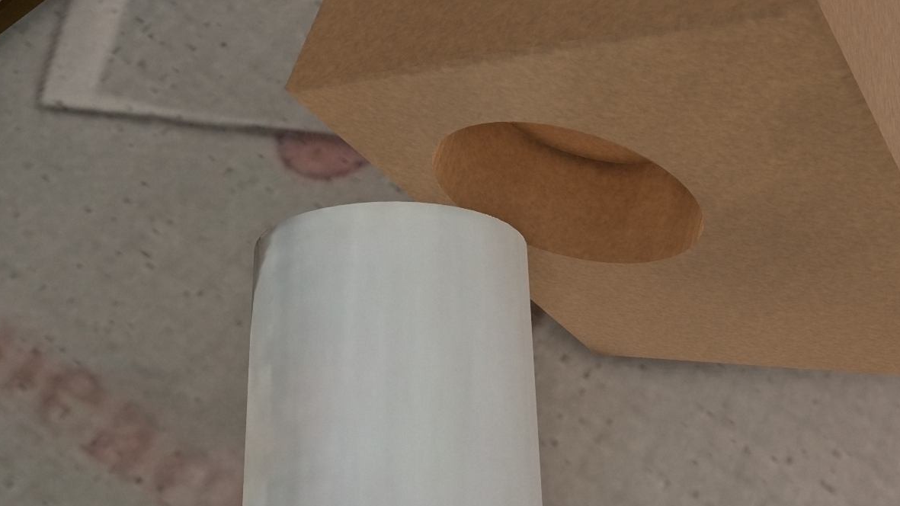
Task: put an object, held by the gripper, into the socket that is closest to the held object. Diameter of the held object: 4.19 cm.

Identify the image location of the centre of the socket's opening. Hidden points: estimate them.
(563, 199)
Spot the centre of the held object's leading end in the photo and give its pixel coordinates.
(392, 253)
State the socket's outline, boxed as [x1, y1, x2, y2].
[432, 121, 703, 263]
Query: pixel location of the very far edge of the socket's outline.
(539, 248)
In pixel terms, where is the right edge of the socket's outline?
(695, 242)
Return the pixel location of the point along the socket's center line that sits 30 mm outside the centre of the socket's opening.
(513, 372)
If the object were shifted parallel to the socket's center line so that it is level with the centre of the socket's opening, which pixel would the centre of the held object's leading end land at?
(426, 158)
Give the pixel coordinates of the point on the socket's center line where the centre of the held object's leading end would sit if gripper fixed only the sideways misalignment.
(535, 297)
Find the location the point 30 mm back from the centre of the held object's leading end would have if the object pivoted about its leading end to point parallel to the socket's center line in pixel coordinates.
(325, 438)
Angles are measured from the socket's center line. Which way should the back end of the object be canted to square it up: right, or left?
It should be canted left.
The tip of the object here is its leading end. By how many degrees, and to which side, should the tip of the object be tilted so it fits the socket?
19° to the right
